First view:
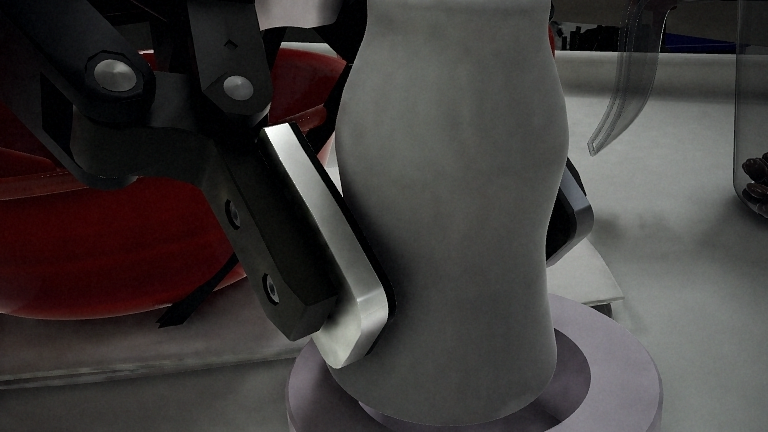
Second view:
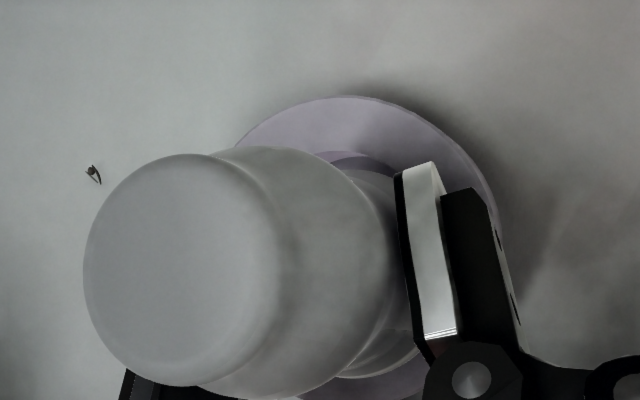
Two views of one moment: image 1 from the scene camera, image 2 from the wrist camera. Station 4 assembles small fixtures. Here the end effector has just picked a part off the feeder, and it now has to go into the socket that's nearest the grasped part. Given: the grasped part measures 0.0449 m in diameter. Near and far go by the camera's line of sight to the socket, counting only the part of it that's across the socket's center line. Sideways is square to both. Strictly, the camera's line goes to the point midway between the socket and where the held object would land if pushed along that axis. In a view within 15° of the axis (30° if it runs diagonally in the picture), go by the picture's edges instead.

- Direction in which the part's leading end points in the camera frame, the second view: [0.35, 0.11, 0.93]
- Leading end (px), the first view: x=438, y=345
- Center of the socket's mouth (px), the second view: x=335, y=251
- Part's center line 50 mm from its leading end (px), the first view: x=452, y=100
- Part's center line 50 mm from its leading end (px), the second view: x=243, y=269
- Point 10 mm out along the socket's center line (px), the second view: x=322, y=255
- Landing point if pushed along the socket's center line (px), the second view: x=354, y=269
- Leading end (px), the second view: x=349, y=271
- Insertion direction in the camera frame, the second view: [0.31, -0.01, 0.95]

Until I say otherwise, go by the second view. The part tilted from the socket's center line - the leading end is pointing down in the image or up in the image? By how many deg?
Down, 7.5 degrees

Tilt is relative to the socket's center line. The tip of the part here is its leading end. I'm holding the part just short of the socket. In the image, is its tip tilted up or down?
Down
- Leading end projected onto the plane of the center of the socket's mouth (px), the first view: x=439, y=362
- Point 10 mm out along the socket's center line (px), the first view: x=466, y=322

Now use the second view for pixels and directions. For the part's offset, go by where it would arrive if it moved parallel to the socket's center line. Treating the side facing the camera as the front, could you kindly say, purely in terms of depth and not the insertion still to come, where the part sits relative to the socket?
In front of it
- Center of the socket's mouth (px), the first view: x=468, y=367
